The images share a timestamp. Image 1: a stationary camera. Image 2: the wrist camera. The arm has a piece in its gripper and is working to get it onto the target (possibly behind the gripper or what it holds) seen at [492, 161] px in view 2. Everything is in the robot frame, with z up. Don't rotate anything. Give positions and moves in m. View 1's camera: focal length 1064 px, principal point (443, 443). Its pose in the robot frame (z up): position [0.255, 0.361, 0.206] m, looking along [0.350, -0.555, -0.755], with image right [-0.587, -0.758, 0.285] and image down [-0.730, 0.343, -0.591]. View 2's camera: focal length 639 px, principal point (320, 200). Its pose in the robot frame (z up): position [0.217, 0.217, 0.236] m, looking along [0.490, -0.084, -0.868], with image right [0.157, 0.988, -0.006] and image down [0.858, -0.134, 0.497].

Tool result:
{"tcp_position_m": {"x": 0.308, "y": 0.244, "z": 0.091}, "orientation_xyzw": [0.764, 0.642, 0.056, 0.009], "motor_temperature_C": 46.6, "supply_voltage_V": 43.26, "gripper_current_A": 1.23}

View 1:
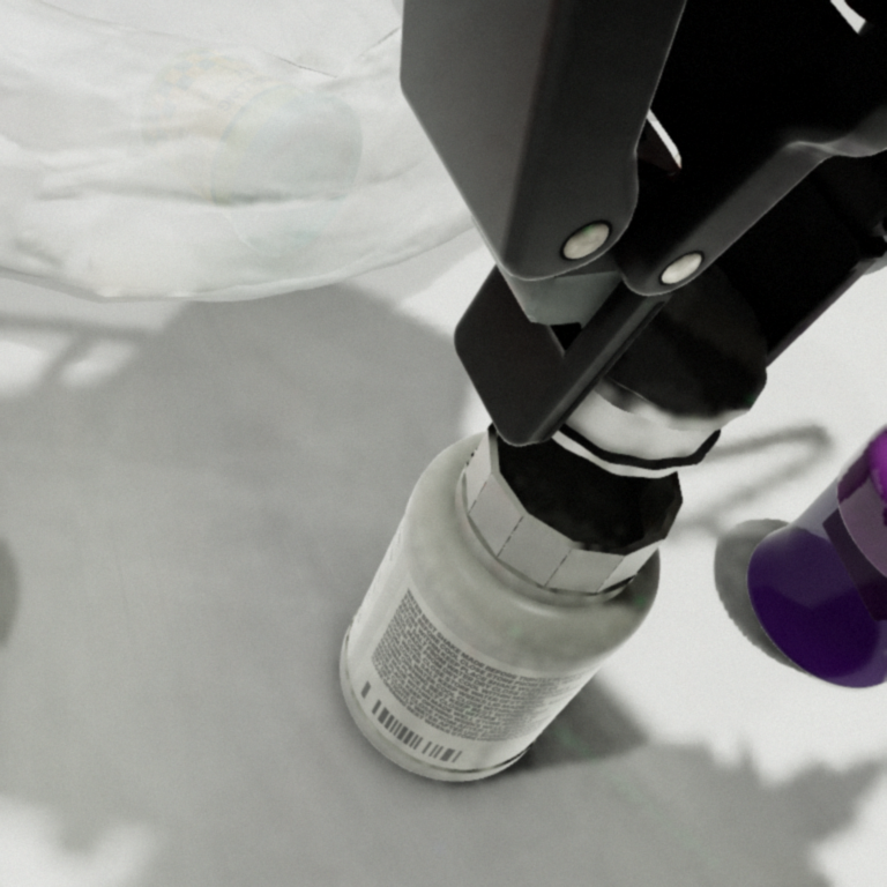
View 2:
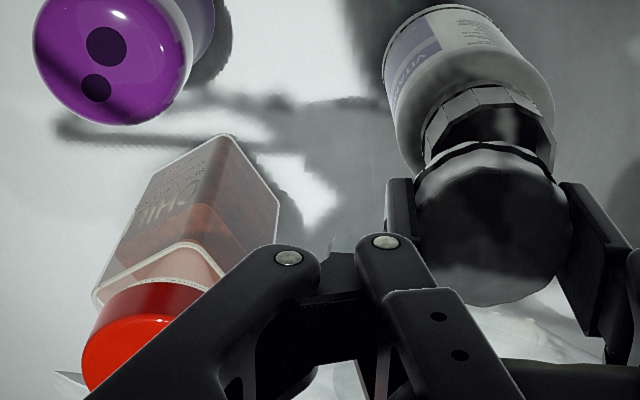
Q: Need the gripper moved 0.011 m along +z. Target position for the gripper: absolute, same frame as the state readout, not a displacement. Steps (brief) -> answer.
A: Now at {"x": 0.308, "y": 0.244, "z": 0.091}
Move by {"x": 0.000, "y": 0.000, "z": 0.011}
x: 0.308 + 0.000 = 0.308
y: 0.244 + 0.000 = 0.244
z: 0.091 + 0.011 = 0.102
=> {"x": 0.308, "y": 0.244, "z": 0.102}

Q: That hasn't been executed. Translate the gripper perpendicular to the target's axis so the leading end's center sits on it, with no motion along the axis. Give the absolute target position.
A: {"x": 0.300, "y": 0.250, "z": 0.091}
